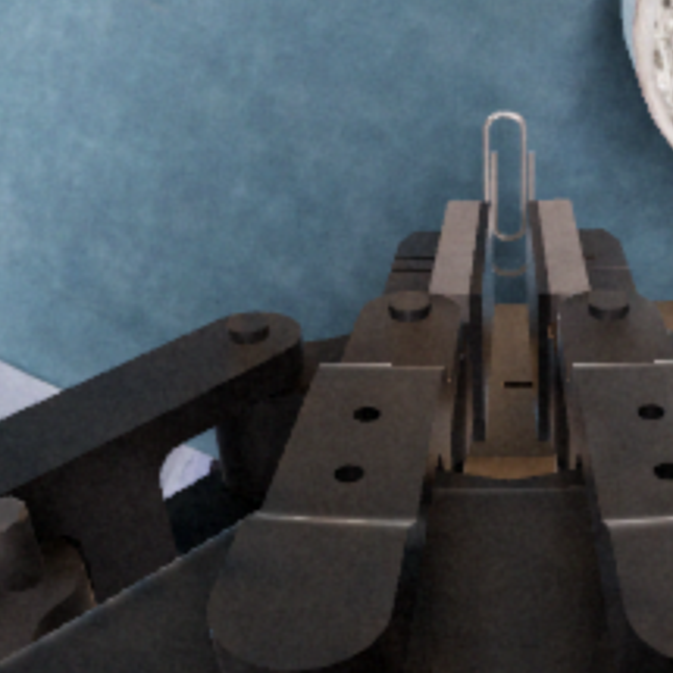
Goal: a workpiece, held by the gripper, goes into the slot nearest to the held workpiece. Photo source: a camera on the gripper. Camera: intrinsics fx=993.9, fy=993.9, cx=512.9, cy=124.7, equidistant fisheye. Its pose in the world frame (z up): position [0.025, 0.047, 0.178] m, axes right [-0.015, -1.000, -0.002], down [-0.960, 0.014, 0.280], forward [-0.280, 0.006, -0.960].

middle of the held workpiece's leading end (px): [510, 276]
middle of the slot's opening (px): [526, 384]
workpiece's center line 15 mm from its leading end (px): [509, 192]
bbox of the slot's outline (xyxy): [501, 381, 552, 387]
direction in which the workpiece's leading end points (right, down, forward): [0.01, 0.94, 0.35]
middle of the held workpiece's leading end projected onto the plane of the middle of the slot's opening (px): [512, 383]
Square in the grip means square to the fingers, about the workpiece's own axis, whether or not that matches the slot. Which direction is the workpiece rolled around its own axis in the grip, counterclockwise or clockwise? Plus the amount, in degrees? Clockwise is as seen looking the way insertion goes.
Can't tell exactly from this view: somewhere between 5° clockwise and 25° counterclockwise. A closer look or another angle would help.
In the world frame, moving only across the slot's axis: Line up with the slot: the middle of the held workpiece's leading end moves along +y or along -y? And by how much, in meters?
0.0025 m -y
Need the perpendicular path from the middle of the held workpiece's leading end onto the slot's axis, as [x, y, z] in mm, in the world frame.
[0.0, -2.5, 0.5]
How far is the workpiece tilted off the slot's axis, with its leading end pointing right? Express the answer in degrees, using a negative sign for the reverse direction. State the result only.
0
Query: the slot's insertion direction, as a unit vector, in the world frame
[-1.00, 0.00, 0.00]
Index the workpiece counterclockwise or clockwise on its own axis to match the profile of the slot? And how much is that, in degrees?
Unclear from this view: somewhere between 9° clockwise and 22° counterclockwise. I'd look again from closer, or from another side.
